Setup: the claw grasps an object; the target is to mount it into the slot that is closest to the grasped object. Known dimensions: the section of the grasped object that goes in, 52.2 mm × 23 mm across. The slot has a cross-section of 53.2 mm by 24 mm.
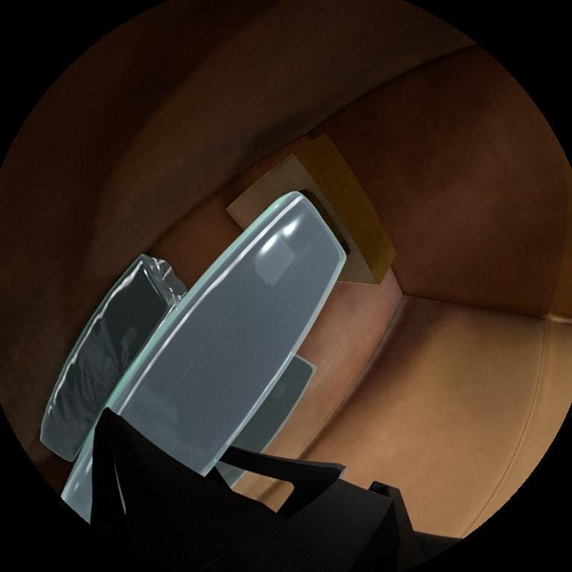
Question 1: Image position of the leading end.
(315, 229)

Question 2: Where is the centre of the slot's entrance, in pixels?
(321, 225)

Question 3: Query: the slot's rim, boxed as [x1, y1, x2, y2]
[287, 188, 350, 255]

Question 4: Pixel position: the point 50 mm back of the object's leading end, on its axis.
(261, 298)

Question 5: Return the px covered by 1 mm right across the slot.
1.6

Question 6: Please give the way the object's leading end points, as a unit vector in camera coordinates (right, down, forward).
[0.56, -0.75, 0.35]

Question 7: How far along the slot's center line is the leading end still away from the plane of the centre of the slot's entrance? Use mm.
14 mm

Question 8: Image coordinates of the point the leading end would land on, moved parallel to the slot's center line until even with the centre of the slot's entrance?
(327, 216)

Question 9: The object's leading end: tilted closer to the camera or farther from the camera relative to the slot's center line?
farther

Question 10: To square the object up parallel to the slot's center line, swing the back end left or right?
left

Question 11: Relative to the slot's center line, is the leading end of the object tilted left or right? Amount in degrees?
left, 3°

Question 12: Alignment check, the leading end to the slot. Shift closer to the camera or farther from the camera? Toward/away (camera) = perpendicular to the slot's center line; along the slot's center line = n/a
farther

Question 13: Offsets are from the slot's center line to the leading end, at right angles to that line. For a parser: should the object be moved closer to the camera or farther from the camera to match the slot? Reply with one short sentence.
It should be moved farther from the camera.

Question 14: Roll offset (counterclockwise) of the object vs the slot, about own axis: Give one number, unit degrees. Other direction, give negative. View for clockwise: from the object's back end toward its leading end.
0

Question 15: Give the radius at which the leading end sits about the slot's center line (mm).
11 mm
